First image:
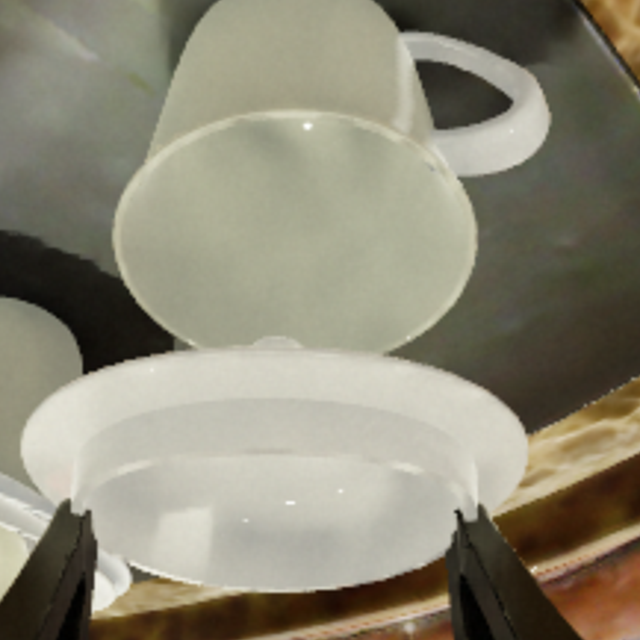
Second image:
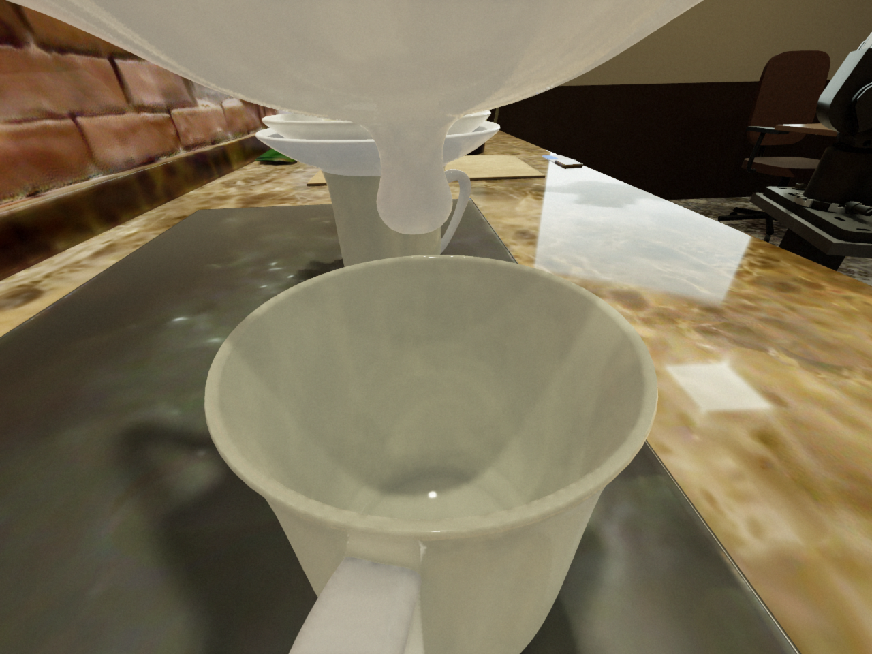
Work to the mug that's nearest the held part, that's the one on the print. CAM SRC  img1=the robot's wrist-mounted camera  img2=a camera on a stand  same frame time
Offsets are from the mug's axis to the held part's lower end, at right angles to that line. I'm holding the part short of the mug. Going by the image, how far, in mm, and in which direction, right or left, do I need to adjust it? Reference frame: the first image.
3.6 mm, right
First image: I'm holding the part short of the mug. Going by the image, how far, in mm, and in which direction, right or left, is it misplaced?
3.6 mm, left
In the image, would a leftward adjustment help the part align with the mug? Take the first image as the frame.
No
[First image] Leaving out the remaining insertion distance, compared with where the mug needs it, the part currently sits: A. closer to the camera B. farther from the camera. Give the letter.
B
